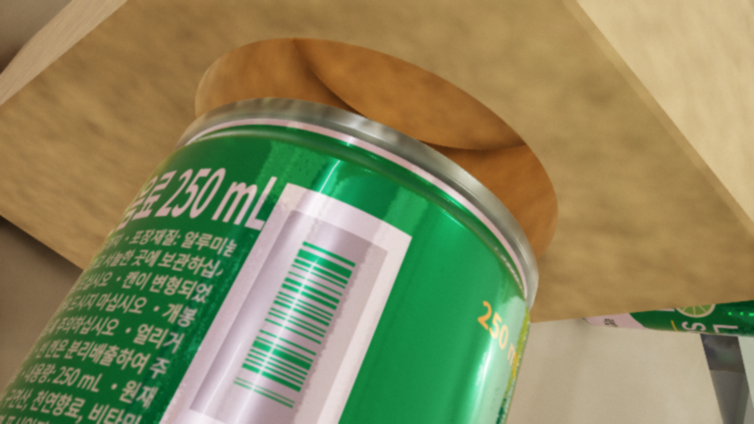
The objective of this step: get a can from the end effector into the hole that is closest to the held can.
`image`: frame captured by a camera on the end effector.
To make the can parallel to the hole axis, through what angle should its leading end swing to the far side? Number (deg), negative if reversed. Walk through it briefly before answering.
If it were straight, the can would be seen about 62° from end-on
It's seen about 60° from end-on
Its rear end leans 62 - 60 = 2° to the near side, so its leading end points to the far side
Final answer: -2

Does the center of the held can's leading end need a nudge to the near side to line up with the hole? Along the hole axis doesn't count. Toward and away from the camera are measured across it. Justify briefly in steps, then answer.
Leading end at (352, 231), hole at (369, 180)
Gap along the axis ≈ 11.5 mm
Pushed straight in, it lands at (381, 165)
Its miss has a component of 18.3 px to the near side
Scale that way ≈ 3.78 px/mm
Offset = 18.3 / 3.78 = 4.8 mm
Final answer: no

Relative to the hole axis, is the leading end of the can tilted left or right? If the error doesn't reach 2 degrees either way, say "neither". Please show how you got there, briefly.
Leading end at (352, 231)
20 mm back along its center line: (292, 362)
If it were straight, that would be at (293, 364)
The difference has a component of 1.9 px left
At about 8.25 px/mm, that's 1.9 / 8.25 = 0.2 mm
Its rear end leans asin(0.2 / 20) = 1° that way, so its leading end points right
Final answer: neither

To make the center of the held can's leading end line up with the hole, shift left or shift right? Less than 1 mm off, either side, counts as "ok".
ok
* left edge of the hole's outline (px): (194, 102)
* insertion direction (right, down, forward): [0.34, -0.79, 0.50]
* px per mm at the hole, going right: 6.9
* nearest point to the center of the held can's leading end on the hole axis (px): (340, 244)
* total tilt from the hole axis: 1 degree
